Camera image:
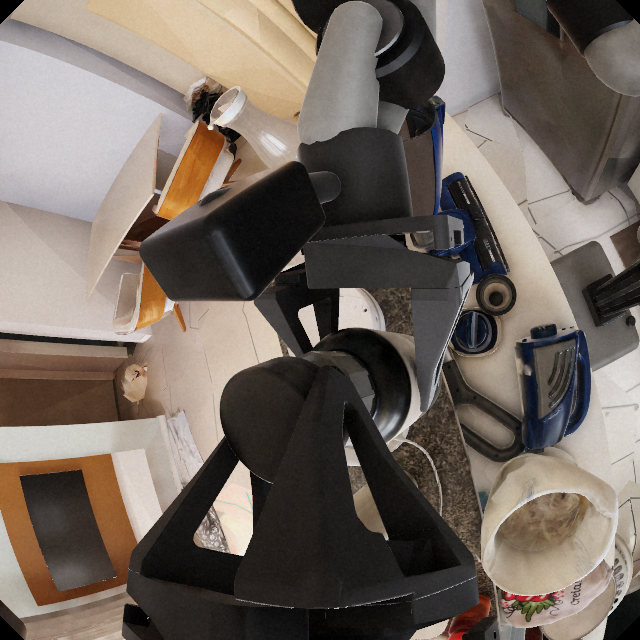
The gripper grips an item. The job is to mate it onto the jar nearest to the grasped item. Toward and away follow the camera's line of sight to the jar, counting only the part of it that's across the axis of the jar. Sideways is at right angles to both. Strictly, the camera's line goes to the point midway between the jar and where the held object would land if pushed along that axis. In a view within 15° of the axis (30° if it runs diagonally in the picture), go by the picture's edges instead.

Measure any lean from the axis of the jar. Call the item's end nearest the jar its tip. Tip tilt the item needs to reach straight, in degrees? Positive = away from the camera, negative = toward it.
-3°

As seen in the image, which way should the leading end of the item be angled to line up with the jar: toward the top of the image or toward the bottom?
bottom

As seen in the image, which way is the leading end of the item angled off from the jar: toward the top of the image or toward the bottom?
top

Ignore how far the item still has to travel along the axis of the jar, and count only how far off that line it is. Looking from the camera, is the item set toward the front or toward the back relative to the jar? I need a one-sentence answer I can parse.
It is set toward the back.

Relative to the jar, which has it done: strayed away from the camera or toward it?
away

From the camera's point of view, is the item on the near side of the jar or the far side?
The far side.

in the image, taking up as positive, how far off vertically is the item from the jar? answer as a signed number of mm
-3.5 mm

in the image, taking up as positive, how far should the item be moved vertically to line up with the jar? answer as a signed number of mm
+3.5 mm

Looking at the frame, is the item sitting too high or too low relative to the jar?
Too low
